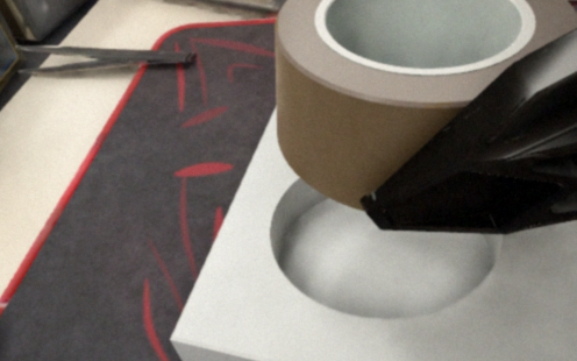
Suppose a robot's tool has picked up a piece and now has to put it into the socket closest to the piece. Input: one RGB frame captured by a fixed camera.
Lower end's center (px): (398, 129)
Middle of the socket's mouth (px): (378, 223)
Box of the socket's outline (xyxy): [269, 149, 502, 318]
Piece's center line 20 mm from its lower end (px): (415, 40)
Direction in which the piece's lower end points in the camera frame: [0.12, 0.65, 0.75]
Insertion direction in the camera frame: [0.24, 0.64, 0.73]
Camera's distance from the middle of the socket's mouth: 14.1 cm
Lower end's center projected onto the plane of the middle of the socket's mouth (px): (396, 224)
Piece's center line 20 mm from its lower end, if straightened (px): (400, 42)
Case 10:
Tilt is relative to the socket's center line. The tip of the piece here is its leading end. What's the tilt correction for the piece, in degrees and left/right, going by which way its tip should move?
7° right
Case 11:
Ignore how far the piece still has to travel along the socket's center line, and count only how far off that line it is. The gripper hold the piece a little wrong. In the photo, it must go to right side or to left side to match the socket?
Left side
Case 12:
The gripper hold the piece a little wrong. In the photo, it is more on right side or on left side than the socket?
Right side
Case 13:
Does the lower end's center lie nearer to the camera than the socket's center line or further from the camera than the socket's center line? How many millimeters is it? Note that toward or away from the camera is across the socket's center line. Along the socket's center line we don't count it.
Nearer, 0.5 mm
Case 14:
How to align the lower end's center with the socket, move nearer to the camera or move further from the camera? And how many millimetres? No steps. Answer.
Further, 0.5 mm
